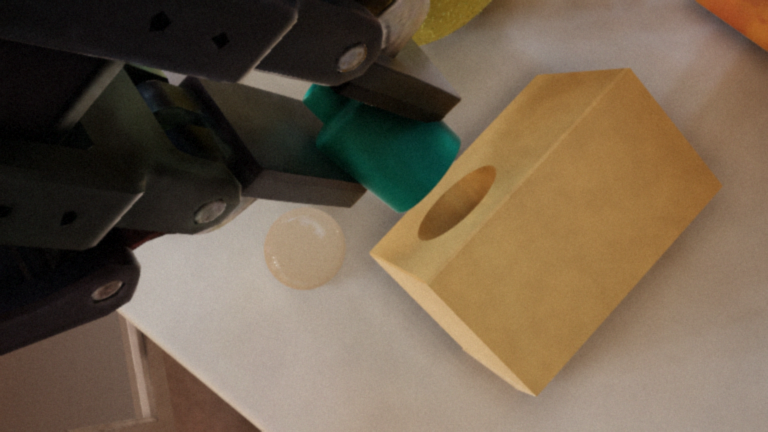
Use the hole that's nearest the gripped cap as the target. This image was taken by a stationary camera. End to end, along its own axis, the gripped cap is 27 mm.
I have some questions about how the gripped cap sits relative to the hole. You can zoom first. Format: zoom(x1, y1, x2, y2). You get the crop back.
zoom(260, 60, 570, 370)
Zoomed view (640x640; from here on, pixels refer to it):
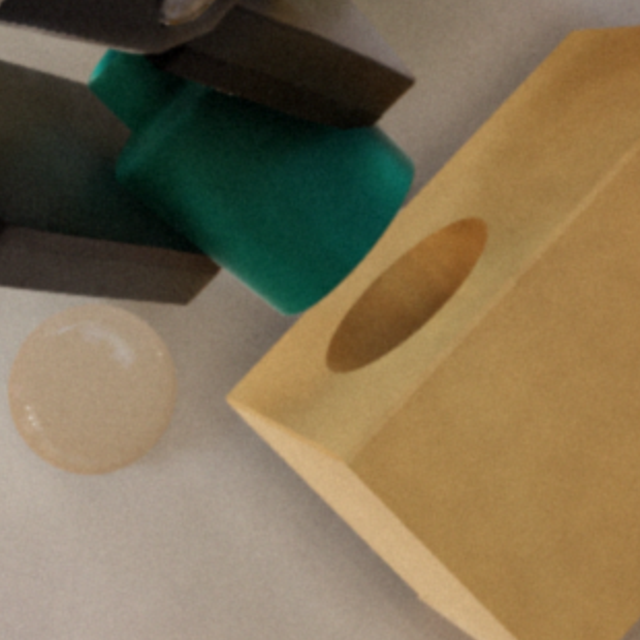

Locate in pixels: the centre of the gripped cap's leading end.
(350, 239)

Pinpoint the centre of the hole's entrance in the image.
(405, 294)

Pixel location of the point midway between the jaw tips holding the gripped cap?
(238, 116)

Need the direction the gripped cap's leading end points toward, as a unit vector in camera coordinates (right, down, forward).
[0.73, 0.62, 0.27]

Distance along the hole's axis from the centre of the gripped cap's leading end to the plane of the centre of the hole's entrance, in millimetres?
10 mm

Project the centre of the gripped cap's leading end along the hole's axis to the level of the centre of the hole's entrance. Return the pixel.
(418, 312)

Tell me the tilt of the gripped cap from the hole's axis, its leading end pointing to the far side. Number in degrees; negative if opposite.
-1

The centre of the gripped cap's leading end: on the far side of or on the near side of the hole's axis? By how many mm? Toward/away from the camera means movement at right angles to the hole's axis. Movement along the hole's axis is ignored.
6 mm to the near side

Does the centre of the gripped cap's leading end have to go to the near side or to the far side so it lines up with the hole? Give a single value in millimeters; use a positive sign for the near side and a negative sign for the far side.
-6

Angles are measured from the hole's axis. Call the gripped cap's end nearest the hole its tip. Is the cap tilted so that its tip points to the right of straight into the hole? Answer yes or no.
yes
